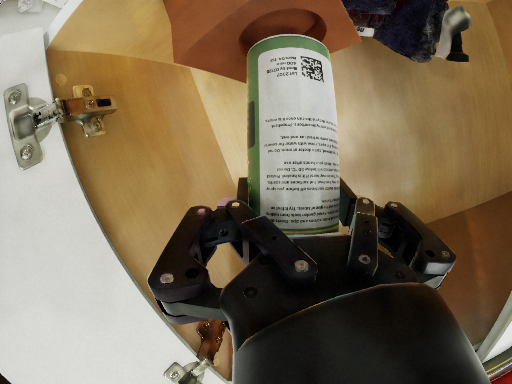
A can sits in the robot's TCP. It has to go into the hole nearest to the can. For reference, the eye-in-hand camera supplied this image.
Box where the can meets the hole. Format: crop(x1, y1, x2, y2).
crop(100, 0, 410, 310)
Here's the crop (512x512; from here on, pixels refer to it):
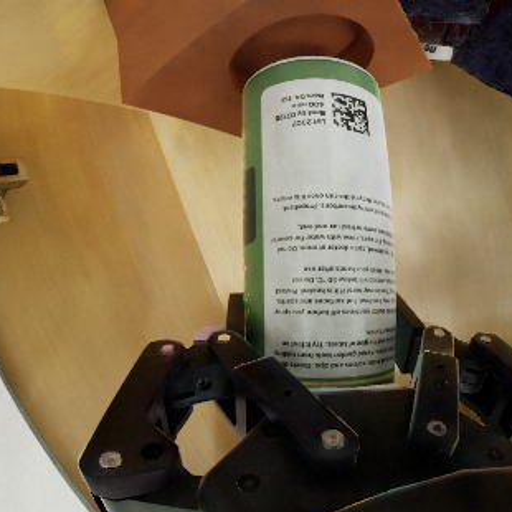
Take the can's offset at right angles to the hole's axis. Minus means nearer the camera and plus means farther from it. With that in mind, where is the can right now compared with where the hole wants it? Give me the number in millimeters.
+14 mm
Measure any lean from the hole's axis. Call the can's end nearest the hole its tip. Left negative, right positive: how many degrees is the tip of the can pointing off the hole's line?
11.2°
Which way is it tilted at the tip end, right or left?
right
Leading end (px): [310, 93]
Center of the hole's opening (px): [302, 63]
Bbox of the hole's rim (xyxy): [228, 13, 374, 102]
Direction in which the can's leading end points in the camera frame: [-0.01, -1.00, -0.04]
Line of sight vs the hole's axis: 54.6 deg
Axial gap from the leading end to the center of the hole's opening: 8 mm
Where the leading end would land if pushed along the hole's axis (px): [306, 79]
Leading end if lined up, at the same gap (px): [307, 77]
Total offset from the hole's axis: 14 mm
